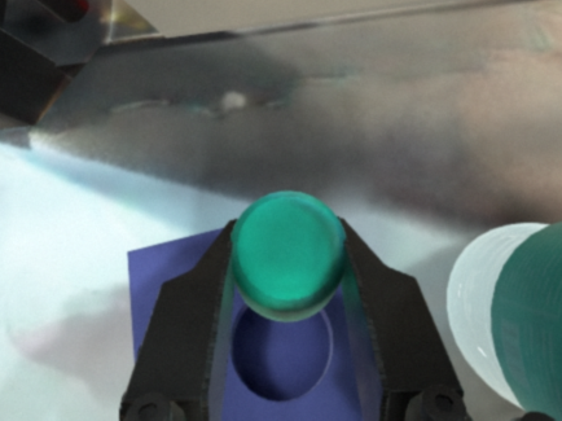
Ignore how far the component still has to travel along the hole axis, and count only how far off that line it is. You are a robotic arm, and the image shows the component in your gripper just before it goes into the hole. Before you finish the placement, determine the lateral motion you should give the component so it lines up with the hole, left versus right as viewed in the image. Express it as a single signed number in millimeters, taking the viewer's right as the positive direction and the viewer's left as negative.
-1.3 mm
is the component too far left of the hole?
no
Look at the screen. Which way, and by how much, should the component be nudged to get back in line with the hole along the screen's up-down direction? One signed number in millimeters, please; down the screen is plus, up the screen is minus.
+17.7 mm
